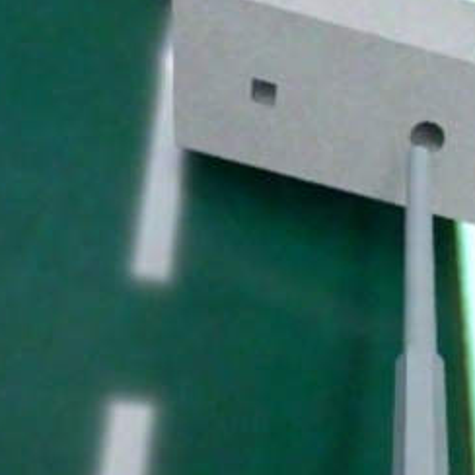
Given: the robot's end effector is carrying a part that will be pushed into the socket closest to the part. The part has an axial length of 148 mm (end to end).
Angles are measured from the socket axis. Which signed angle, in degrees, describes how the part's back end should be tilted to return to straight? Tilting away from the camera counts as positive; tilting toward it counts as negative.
+2°
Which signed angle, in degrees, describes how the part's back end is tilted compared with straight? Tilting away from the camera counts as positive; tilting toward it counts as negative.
-2°
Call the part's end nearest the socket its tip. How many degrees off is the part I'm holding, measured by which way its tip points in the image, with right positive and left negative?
-6°
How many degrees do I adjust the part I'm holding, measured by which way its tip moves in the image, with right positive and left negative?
6°
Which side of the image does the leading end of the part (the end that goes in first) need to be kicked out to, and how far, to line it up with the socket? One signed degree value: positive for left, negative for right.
-6°
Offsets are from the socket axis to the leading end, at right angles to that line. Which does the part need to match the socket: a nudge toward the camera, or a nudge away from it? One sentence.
It needs a nudge away from the camera.
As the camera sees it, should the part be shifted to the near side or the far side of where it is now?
the far side
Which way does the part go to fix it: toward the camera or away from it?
Away from the camera, 9 mm.
